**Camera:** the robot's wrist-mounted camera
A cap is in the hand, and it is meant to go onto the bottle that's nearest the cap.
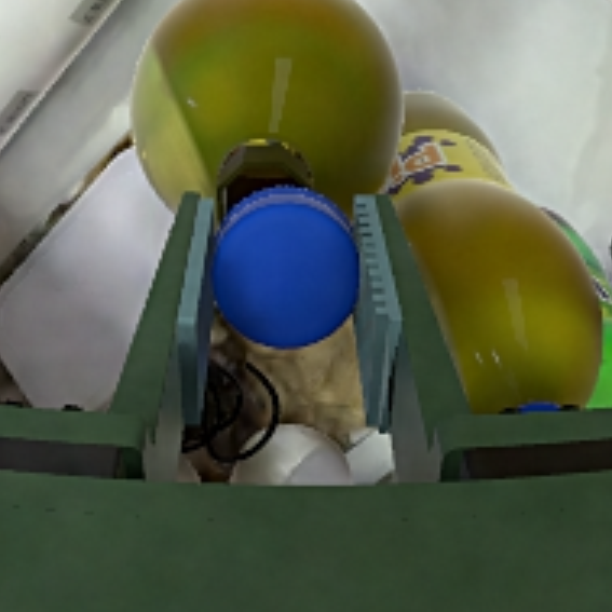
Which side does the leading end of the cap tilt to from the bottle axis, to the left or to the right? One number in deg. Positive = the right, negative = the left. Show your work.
Leading end at (285,260)
10 mm back along its center line: (286,269)
If it were straight, that would be at (286,280)
The difference has a component of 0.0 px to the right
At about 4.97 px/mm, that's 0.0 / 4.97 = 0.0 mm
Its back end leans asin(0.0 / 10) = 0° that way
Answer: 0
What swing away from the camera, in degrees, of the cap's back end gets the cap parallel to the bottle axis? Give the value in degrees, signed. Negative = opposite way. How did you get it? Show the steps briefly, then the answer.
Leading end at (285,260)
10 mm back along its center line: (286,269)
If it were straight, that would be at (286,280)
The difference has a component of 10.2 px nearer to the camera
At about 4.45 px/mm, that's 10.2 / 4.45 = 2.3 mm
Its back end leans asin(2.3 / 10) = 13° that way, so its leading end points further from the camera
Answer: 13
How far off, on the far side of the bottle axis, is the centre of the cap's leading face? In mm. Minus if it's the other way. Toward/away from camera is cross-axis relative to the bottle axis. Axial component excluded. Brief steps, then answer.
Leading end at (285,260), bottle at (264,205)
Gap along the axis ≈ 35.7 mm
Pushed straight on, it lands at (283,200)
Its miss has a component of 5.1 px nearer to the camera
Scale that way ≈ 3.71 px/mm
Offset = 5.1 / 3.71 = 1.4 mm
Answer: -1.4
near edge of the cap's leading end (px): (285,186)
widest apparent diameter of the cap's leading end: 148 px
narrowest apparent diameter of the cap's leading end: 143 px
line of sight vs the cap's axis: 12°
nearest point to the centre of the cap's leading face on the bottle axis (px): (263,265)
